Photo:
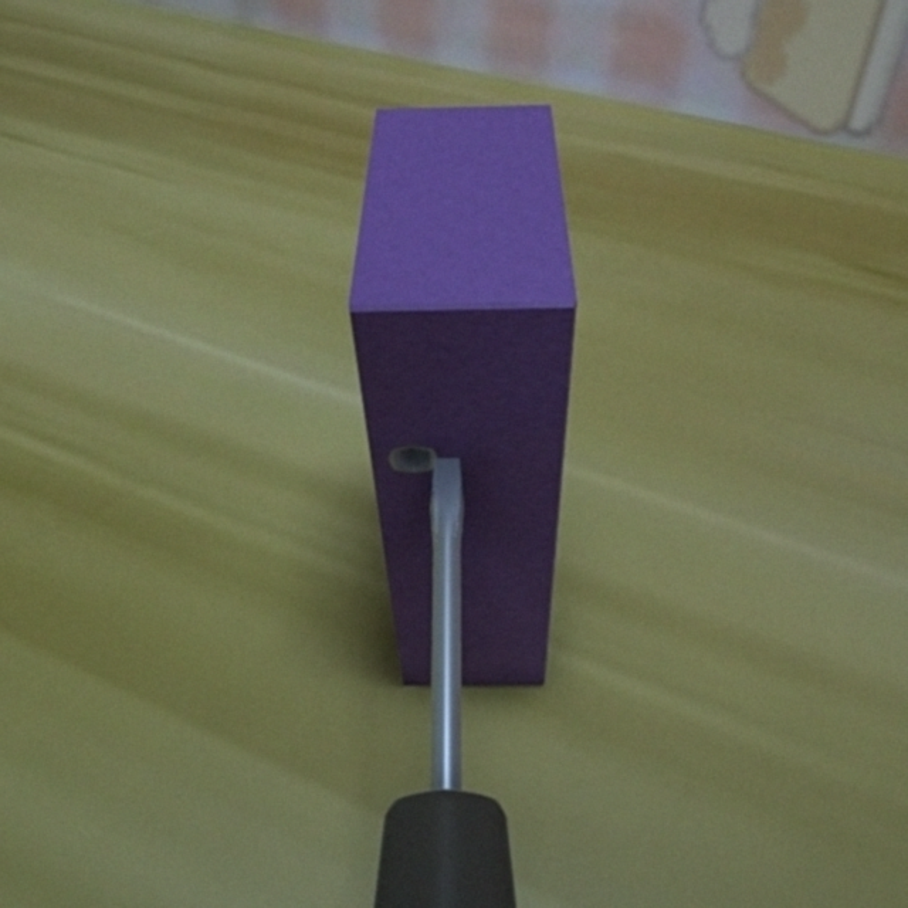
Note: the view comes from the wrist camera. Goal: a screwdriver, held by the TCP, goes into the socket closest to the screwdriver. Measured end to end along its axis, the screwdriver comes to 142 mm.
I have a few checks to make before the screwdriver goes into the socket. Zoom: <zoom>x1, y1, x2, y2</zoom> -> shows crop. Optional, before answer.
<zoom>280, 340, 600, 660</zoom>
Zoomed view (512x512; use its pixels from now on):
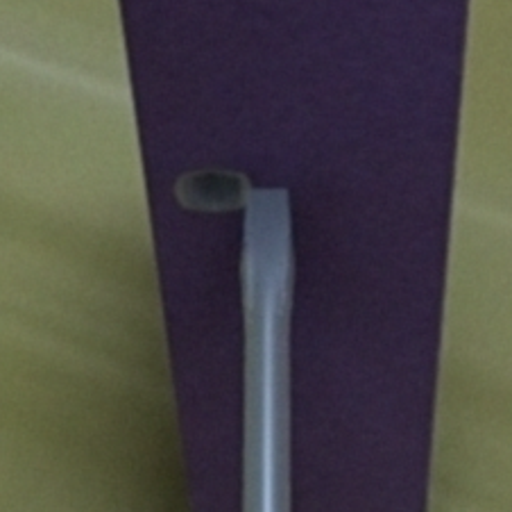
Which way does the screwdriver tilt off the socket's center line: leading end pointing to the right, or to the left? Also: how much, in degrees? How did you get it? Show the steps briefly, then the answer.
Leading end at [267, 191]
20 mm back along its center line: [267, 400]
If it were straight, that would be at [264, 385]
The difference has a component of 4.0 px to the right
At about 13.06 px/mm, that's 4.0 / 13.06 = 0.3 mm
Its rear end leans asin(0.3 / 20) = 1° that way, so its leading end points to the left
So: 1° left
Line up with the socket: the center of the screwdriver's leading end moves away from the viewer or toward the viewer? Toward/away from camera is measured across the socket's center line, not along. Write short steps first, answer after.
Leading end at [267, 191], socket at [213, 190]
Gap along the axis ≈ 2.3 mm
Pushed straight in, it lands at [268, 171]
Its miss has a component of 21.6 px toward the viewer
Scale that way ≈ 7.86 px/mm
Offset = 21.6 / 7.86 = 2.7 mm
So: away
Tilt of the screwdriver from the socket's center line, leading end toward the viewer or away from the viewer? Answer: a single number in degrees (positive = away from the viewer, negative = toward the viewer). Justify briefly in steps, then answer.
If it were straight, the screwdriver would be seen about 47° from end-on
It's seen about 53° from end-on
Its rear end leans 53 - 47 = 6° away from the viewer, so its leading end points toward the viewer
So: -6
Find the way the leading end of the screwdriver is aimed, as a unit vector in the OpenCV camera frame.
[0.00, -0.80, 0.60]
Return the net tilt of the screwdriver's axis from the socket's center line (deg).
6
